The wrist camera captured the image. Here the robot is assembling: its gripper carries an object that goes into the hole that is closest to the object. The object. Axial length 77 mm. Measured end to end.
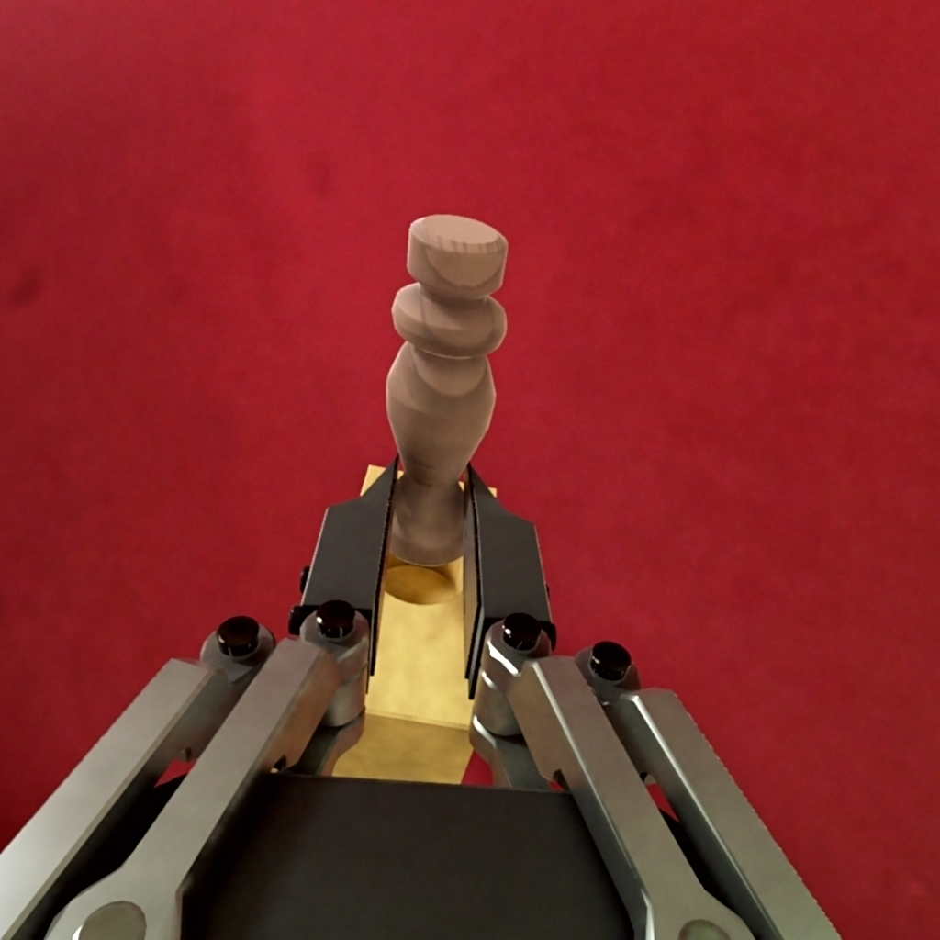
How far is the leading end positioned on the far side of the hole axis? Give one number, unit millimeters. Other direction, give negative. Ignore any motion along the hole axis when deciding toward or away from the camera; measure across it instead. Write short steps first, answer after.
Leading end at (423, 538), hole at (419, 568)
Gap along the axis ≈ 15.3 mm
Pushed straight in, it lands at (416, 577)
Its miss has a component of 9.9 px nearer to the camera
Scale that way ≈ 2.92 px/mm
Offset = 9.9 / 2.92 = 3.4 mm
Answer: -3.4
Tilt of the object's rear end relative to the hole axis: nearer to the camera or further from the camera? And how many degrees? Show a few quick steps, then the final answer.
Leading end at (423, 538)
50 mm back along its center line: (455, 366)
If it were straight, that would be at (456, 370)
The difference has a component of 3.3 px further from the camera
At about 2.69 px/mm, that's 3.3 / 2.69 = 1.2 mm
Its rear end leans asin(1.2 / 50) = 1° that way, so its leading end points nearer to the camera
Answer: further, 1 degree
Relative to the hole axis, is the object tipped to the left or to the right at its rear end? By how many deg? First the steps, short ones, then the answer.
Leading end at (423, 538)
50 mm back along its center line: (455, 366)
If it were straight, that would be at (456, 370)
The difference has a component of 2.2 px to the left
At about 4.98 px/mm, that's 2.2 / 4.98 = 0.4 mm
Its rear end leans asin(0.4 / 50) = 0° that way
Answer: 0 degrees
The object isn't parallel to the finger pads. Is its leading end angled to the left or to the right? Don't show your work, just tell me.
left
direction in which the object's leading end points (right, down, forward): [-0.17, 0.76, 0.63]
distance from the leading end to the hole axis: 3.4 mm
